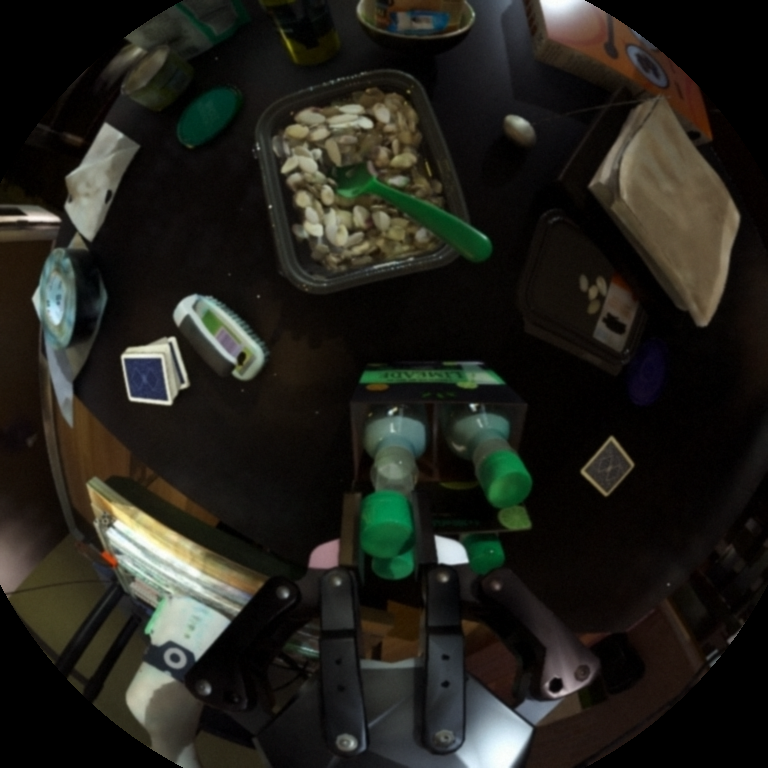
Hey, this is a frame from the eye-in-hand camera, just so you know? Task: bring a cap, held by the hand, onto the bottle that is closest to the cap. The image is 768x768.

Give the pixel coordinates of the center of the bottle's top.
(393, 497)

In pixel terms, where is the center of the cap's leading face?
(385, 510)

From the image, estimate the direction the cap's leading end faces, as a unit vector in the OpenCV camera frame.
[-0.04, -0.30, 0.95]

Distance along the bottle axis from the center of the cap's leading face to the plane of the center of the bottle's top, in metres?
0.0104 m

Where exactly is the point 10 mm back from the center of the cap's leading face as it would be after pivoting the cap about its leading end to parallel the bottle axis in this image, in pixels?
(384, 525)

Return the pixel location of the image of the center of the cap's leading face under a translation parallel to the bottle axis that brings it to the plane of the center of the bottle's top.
(386, 496)
